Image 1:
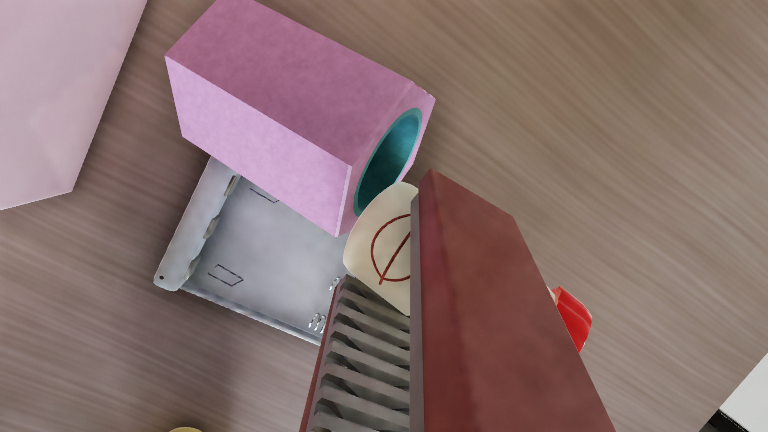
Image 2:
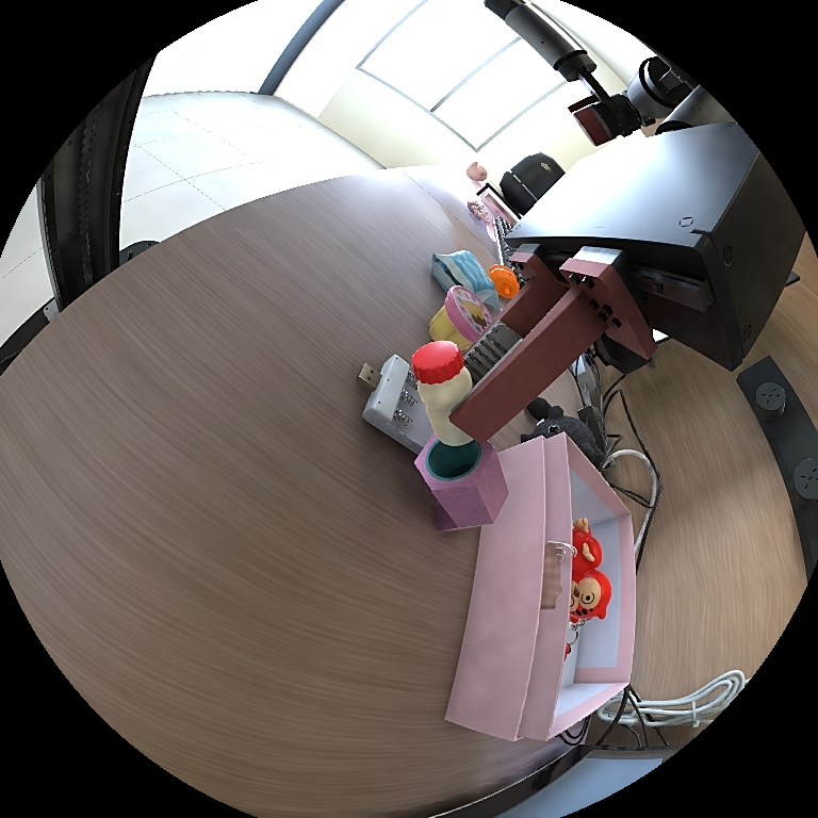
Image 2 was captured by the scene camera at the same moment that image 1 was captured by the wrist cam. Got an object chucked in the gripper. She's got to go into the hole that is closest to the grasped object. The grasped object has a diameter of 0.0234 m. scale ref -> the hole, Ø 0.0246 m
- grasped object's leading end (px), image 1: (372, 222)
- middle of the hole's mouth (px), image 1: (389, 164)
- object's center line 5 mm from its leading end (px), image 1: (390, 235)
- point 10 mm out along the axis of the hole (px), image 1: (427, 187)
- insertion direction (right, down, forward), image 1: [-0.83, -0.51, 0.23]
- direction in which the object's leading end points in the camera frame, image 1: [-0.79, -0.54, 0.29]
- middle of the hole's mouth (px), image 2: (452, 455)
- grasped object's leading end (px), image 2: (459, 428)
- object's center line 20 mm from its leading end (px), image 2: (449, 399)
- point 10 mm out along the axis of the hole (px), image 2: (446, 443)
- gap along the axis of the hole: 3.9 mm
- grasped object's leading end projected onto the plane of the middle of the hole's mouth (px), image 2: (461, 433)
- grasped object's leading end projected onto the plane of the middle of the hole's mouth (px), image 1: (358, 213)
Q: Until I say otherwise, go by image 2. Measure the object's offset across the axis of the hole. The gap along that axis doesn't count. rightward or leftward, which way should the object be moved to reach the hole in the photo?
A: leftward
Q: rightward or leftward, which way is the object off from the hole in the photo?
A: rightward
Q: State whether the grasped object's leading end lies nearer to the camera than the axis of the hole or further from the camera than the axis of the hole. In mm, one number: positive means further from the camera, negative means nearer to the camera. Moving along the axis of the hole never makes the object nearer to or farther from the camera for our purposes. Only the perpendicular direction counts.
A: 10.0
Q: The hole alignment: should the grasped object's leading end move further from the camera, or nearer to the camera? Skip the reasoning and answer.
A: nearer
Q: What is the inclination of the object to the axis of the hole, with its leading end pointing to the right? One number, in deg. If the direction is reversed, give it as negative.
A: -5
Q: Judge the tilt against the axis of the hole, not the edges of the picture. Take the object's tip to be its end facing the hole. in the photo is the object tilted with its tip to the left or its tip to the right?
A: left
